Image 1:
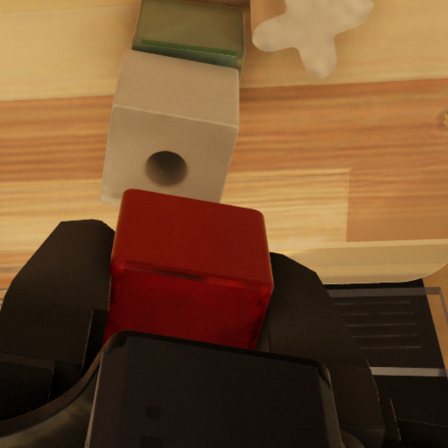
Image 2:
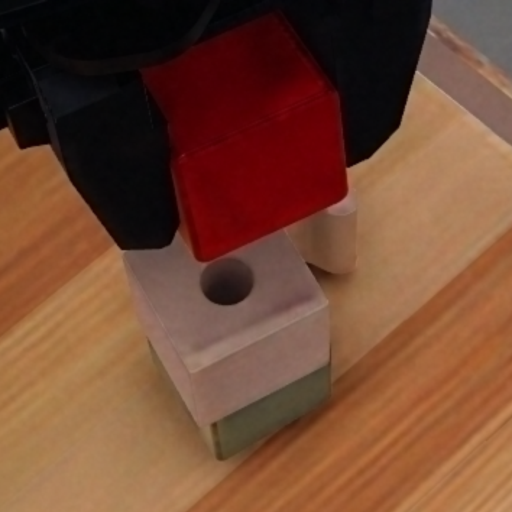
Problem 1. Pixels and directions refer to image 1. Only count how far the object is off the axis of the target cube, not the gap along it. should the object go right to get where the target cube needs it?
no
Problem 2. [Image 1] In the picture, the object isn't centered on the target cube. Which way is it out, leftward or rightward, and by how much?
Rightward, 5.2 mm
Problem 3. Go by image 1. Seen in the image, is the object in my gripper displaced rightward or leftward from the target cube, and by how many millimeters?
Rightward, 5.2 mm
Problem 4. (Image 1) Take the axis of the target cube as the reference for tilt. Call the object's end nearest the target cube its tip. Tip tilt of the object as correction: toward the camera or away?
As correction, the tip should be tilted 8° toward the camera.
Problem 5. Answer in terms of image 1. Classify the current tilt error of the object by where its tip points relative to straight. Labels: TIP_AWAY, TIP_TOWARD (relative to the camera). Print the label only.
TIP_AWAY
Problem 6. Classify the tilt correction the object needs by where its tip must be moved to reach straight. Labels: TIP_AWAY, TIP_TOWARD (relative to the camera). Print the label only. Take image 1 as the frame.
TIP_TOWARD
